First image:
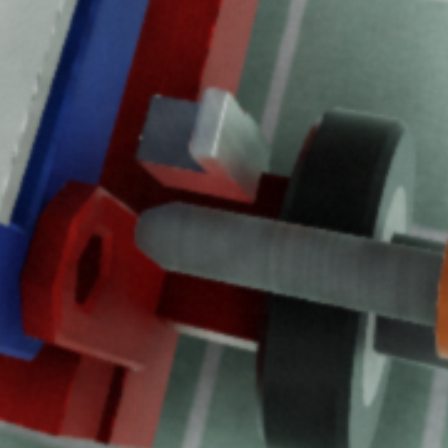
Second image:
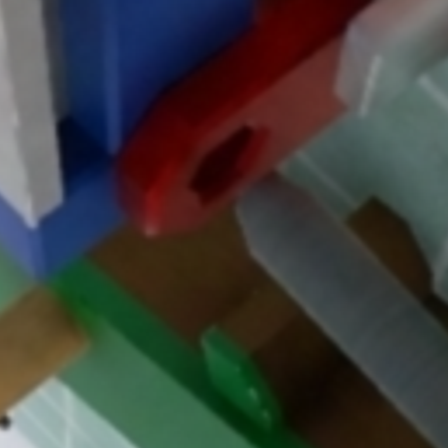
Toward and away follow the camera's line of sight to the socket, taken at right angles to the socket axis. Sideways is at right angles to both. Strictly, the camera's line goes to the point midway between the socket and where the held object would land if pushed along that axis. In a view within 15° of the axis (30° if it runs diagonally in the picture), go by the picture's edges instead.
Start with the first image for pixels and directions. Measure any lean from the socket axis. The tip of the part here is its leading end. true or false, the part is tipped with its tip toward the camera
false
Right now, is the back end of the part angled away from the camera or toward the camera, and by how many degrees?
Toward the camera, 2 degrees
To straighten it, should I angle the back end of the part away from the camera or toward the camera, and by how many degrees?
Away from the camera, 2 degrees
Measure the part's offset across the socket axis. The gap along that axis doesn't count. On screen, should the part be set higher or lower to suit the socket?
lower
